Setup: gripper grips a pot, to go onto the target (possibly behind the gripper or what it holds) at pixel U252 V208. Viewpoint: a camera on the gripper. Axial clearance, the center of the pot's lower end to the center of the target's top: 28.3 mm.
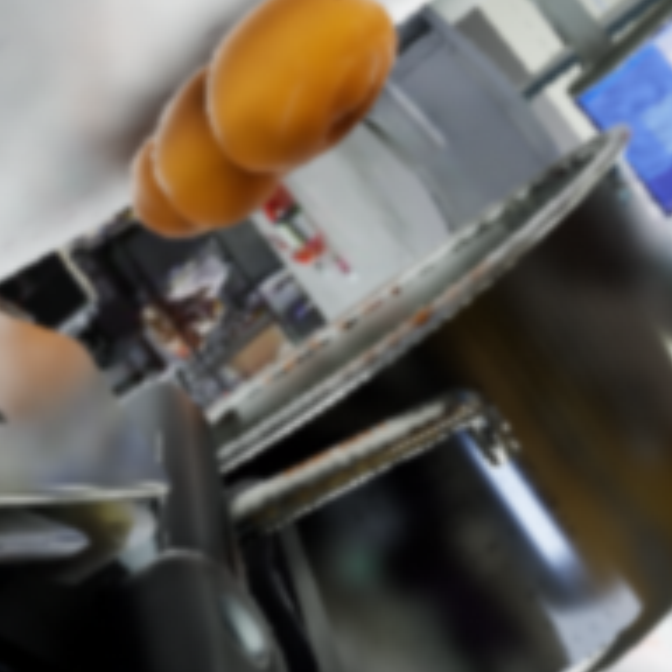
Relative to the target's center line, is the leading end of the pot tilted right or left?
right
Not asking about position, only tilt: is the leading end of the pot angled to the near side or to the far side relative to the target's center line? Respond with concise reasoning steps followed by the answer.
Leading end at (337,334)
50 mm back along its center line: (481,538)
If it were straight, that would be at (485,528)
The difference has a component of 6.4 px to the near side
At about 1.95 px/mm, that's 6.4 / 1.95 = 3.3 mm
Its back end leans asin(3.3 / 50) = 4° that way, so its leading end points to the far side
=> far side
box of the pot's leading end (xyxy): [46, 120, 625, 539]
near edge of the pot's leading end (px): (356,361)
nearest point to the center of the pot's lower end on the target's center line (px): (348,334)
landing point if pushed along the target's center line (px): (246,216)
